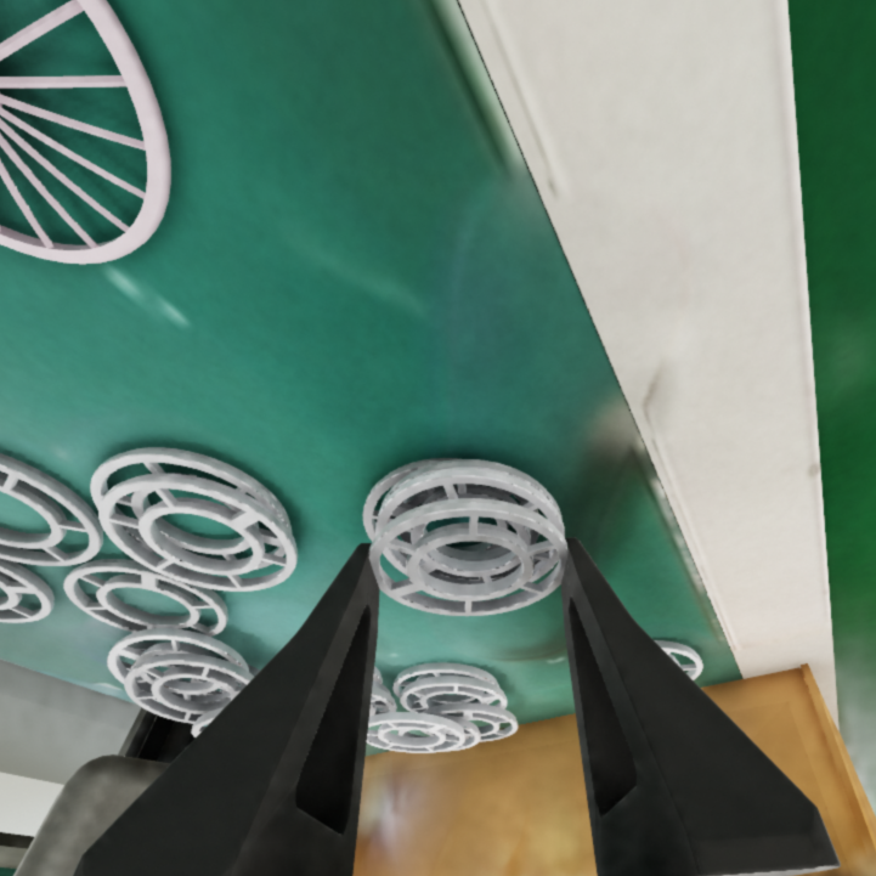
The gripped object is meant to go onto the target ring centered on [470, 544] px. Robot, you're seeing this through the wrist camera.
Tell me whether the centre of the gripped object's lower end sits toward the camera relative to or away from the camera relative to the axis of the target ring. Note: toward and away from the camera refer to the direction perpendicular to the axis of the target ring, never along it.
Toward
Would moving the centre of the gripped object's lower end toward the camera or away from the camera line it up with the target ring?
Away
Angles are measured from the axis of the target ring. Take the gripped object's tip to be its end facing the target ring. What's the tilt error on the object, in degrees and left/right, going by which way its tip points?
4° left
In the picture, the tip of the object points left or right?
left
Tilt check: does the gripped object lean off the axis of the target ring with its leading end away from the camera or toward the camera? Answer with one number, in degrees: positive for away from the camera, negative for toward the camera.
-3
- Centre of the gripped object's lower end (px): (470, 557)
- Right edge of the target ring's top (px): (564, 550)
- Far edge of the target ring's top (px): (467, 594)
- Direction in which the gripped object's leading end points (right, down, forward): [-0.05, -0.78, 0.62]
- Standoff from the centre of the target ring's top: 6 mm
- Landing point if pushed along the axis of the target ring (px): (471, 539)
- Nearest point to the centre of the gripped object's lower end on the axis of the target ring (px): (469, 562)
